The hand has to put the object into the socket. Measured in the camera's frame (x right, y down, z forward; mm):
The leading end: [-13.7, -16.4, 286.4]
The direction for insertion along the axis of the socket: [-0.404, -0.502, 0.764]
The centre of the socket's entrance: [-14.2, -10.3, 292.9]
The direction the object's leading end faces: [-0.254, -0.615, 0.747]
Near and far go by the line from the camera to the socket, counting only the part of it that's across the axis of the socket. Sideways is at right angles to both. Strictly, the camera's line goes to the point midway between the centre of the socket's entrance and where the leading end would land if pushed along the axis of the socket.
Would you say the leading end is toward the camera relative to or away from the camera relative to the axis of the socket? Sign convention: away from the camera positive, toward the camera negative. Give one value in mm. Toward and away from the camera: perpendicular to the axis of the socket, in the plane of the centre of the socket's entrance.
-8
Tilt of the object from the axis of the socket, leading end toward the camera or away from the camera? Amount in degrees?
Toward, 1 deg
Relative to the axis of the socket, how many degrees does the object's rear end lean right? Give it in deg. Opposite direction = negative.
-11
